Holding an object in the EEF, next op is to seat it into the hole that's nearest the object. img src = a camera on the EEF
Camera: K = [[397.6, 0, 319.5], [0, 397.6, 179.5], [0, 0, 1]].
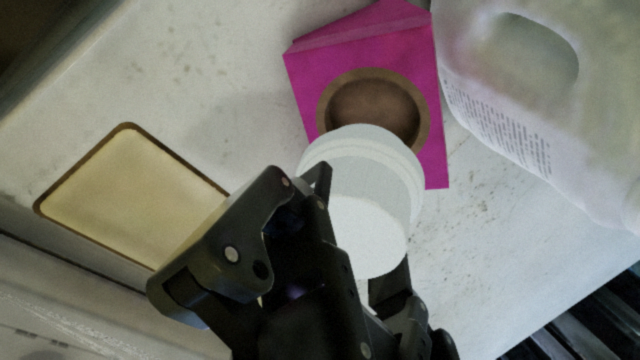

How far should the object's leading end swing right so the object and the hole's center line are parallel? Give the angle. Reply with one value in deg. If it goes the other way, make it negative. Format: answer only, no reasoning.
1
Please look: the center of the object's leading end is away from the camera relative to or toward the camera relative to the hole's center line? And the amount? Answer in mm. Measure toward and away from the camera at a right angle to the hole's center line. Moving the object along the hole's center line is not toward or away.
16.8 mm away
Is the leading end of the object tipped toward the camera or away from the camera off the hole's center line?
Toward
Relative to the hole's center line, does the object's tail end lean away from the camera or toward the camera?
Away
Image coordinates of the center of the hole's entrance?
(371, 123)
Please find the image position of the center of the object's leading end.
(363, 165)
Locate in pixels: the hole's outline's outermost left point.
(325, 110)
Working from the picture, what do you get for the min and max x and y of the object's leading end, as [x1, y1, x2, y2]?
[317, 123, 412, 201]
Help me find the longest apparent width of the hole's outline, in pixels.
96
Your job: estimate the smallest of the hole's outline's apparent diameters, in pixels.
86
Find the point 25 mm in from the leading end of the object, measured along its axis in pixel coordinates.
(357, 190)
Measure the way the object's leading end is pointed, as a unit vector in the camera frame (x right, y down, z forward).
[0.22, -0.60, 0.77]
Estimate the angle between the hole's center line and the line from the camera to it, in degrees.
28
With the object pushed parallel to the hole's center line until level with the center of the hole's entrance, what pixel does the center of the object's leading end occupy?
(368, 146)
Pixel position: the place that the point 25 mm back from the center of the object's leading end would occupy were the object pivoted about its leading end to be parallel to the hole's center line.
(357, 188)
